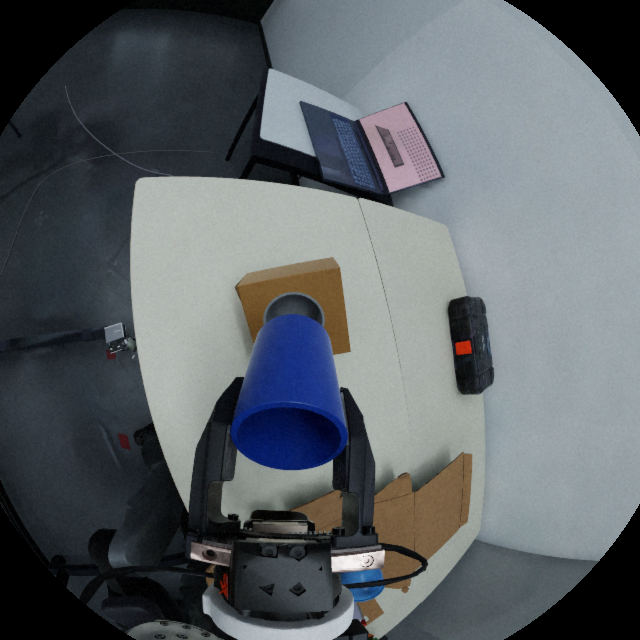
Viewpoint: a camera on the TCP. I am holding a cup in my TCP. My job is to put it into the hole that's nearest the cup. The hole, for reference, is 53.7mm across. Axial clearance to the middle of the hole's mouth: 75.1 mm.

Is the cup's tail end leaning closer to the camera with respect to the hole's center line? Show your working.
If it were straight, the cup would be seen about 31° from end-on
It's seen about 33° from end-on
Its tail end leans 33 - 31 = 2° farther from the camera, so its leading end points closer to the camera
Answer: no
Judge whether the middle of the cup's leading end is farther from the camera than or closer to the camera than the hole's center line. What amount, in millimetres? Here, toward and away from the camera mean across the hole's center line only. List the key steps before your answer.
Leading end at (293, 348), hole at (294, 321)
Gap along the axis ≈ 75.1 mm
Pushed straight in, it lands at (294, 306)
Its miss has a component of 15.0 px closer to the camera
Scale that way ≈ 0.99 px/mm
Offset = 15.0 / 0.99 = 15.2 mm
Answer: closer, 15.2 mm
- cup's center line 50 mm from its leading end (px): (290, 403)
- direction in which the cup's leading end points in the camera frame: [-0.06, -0.45, 0.89]
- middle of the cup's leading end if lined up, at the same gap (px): (292, 367)
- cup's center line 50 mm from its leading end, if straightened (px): (291, 400)
